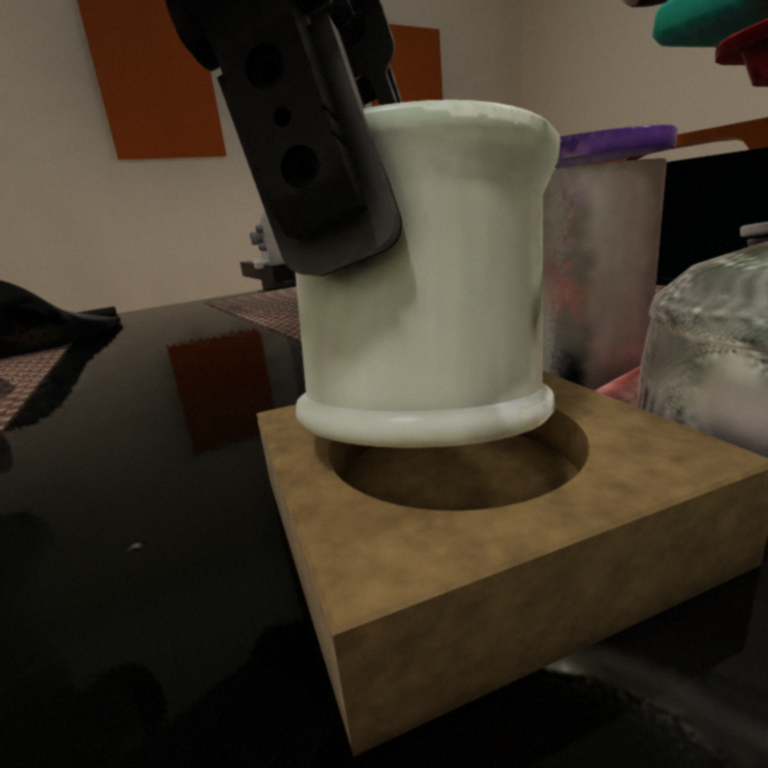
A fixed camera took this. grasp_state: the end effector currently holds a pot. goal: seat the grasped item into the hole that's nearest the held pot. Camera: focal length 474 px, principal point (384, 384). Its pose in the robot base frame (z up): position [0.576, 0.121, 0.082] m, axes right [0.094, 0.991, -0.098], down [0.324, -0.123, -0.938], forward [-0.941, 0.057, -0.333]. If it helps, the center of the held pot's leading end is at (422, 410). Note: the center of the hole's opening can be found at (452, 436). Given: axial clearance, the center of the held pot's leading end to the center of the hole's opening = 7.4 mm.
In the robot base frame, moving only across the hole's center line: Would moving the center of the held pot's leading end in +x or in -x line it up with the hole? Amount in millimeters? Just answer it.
+x, 1.9 mm

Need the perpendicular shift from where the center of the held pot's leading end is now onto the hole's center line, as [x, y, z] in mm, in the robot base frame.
[1.9, 7.1, 0.0]
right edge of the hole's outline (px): (584, 429)

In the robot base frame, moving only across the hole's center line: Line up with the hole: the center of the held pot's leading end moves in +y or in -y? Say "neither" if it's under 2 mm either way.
+y

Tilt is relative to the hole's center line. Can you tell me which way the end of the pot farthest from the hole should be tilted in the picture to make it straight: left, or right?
Left

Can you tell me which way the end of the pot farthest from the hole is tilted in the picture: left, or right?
Right
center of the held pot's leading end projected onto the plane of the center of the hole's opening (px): (424, 436)
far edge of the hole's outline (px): (447, 391)

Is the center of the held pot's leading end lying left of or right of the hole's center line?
left

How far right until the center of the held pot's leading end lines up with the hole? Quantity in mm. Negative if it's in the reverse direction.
7.4

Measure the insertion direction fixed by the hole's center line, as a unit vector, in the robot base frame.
[0.00, 0.00, -1.00]
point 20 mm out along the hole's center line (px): (448, 363)

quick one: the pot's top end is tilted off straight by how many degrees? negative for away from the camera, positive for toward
-10°

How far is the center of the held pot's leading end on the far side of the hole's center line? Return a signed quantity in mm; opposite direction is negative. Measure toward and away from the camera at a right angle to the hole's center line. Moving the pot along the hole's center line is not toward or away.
0.6
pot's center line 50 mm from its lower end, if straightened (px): (407, 205)
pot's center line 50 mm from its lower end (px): (414, 208)
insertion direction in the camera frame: [0.10, 0.94, 0.33]
